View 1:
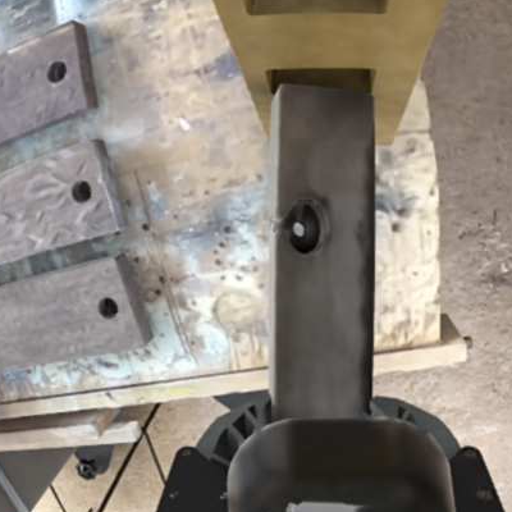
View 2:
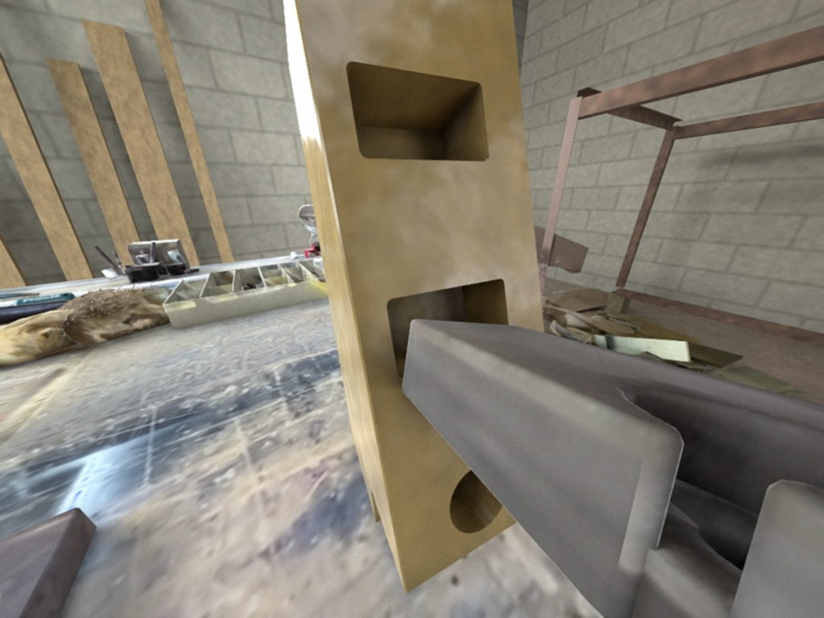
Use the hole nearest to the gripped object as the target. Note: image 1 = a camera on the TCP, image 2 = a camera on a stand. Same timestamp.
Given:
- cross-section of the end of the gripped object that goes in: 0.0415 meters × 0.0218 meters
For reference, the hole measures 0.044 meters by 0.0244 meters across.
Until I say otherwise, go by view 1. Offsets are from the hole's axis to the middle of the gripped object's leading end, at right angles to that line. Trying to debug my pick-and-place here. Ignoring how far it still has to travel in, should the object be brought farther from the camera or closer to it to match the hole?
Closer
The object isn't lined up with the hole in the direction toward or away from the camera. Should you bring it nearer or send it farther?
Nearer
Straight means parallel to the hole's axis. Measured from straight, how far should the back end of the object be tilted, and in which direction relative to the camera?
4°, toward the camera
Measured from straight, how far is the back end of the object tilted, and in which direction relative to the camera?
4°, away from the camera
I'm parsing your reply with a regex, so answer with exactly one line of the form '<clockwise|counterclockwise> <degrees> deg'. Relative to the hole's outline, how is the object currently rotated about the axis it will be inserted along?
clockwise 15 deg
